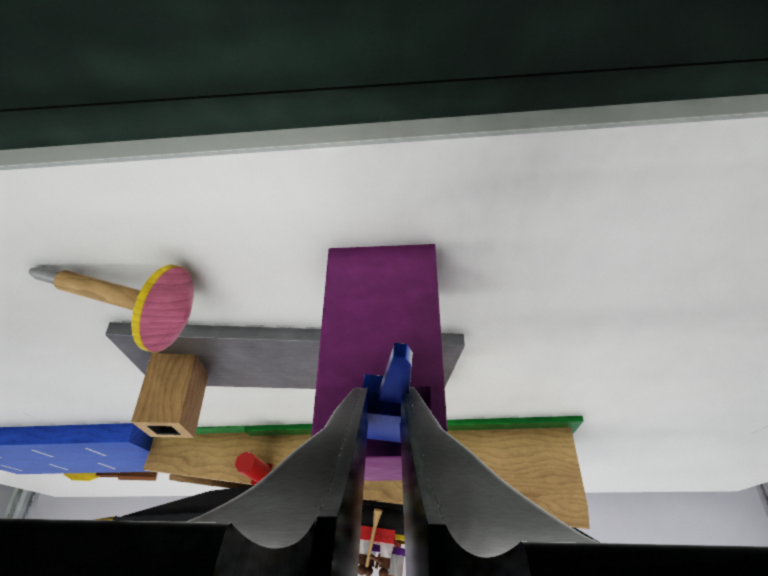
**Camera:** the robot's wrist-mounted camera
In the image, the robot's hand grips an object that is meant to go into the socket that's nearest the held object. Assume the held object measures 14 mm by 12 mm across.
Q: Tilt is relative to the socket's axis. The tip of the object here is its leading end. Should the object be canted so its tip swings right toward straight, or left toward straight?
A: Right

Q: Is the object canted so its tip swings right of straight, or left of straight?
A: Left

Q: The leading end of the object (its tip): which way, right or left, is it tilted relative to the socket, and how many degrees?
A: Left, 4°

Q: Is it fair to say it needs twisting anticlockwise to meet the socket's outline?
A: Yes

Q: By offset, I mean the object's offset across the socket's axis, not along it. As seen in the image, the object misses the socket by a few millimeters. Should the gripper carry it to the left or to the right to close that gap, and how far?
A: To the right, 8.4 mm

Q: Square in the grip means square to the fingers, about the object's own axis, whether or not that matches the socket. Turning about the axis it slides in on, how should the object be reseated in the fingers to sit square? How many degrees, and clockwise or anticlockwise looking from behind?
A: 6 degrees anticlockwise

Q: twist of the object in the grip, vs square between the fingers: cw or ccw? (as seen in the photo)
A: cw

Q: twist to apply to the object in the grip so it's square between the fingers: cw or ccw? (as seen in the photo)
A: ccw

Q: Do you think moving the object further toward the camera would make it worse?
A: Yes

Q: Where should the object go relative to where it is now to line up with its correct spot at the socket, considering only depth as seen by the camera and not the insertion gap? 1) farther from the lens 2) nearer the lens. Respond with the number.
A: 1

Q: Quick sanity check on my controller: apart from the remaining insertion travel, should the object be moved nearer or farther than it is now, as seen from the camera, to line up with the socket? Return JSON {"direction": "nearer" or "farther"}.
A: {"direction": "farther"}
